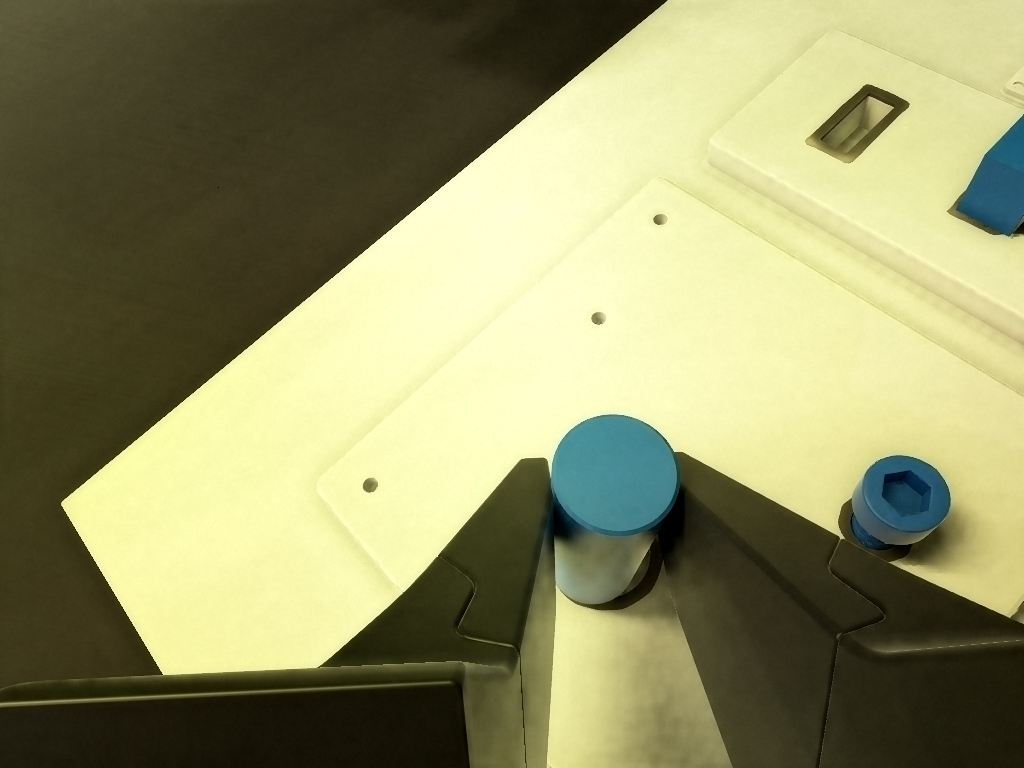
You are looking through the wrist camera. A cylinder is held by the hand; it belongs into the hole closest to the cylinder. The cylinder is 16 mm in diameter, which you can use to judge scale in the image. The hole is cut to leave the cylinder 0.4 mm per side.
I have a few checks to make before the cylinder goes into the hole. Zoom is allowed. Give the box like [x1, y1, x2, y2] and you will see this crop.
[410, 410, 690, 690]
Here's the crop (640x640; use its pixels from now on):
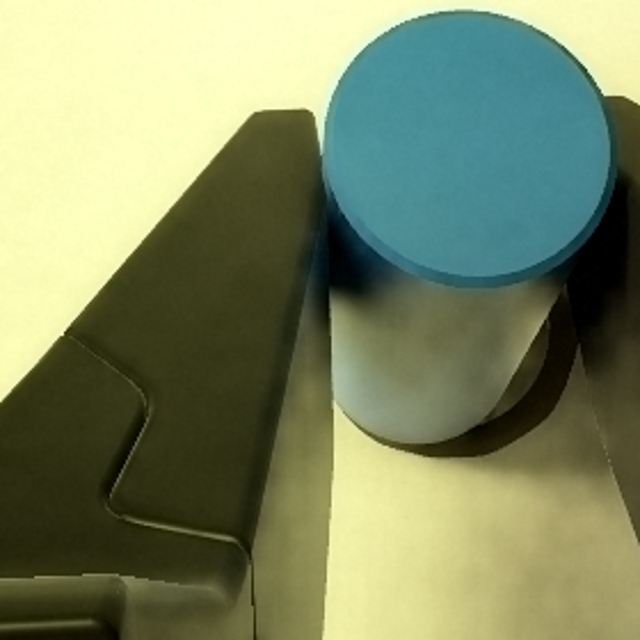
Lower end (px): (413, 342)
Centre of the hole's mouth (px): (444, 324)
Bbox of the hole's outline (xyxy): [343, 225, 548, 428]
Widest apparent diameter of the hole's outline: 210 px
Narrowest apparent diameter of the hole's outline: 202 px
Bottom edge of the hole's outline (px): (450, 430)
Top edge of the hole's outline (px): (438, 224)
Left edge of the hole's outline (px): (341, 329)
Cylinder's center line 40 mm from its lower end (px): (456, 191)
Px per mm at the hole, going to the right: 12.1
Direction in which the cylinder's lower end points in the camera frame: [0.03, 0.44, 0.90]
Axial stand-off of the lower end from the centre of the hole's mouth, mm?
Hard to tell when looking along the axis: probably 0 to 12 mm. A side view would settle it.
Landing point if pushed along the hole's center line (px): (416, 352)
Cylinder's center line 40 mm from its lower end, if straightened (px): (358, 178)
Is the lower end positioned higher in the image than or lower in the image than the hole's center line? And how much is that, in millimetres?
Lower, 2 mm
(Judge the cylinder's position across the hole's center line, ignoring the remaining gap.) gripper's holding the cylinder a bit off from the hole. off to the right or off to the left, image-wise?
to the left
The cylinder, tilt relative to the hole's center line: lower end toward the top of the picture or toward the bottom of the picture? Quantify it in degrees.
Up, 1°
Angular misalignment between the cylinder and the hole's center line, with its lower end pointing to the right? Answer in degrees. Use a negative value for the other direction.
-8
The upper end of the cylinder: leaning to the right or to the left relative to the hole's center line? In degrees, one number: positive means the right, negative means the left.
8
